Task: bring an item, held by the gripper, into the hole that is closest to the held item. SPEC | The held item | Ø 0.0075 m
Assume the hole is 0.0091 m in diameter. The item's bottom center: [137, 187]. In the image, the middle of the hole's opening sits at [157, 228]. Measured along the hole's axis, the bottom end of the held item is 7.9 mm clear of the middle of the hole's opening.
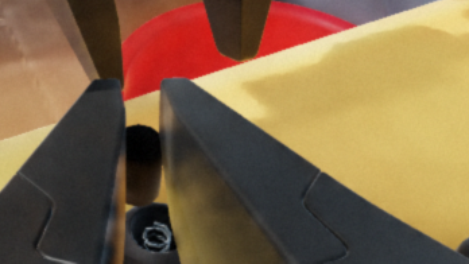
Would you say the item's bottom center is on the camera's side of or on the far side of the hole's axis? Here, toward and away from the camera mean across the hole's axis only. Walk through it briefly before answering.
Bottom at [137, 187], hole at [157, 228]
Gap along the axis ≈ 7.9 mm
Pushed straight in, it lands at [135, 218]
Its miss has a component of 7.6 px away from the camera
Scale that way ≈ 4.83 px/mm
Offset = 7.6 / 4.83 = 1.6 mm
So: far side
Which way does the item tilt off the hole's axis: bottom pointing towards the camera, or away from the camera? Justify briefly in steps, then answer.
If it were straight, the item would be seen about 41° from end-on
It's seen about 32° from end-on
Its top leans 41 - 32 = 9° towards the camera, so its bottom points away from the camera
So: away
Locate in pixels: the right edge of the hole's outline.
[185, 231]
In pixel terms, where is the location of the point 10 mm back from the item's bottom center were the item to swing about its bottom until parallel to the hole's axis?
[138, 144]
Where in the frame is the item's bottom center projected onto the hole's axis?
[159, 197]
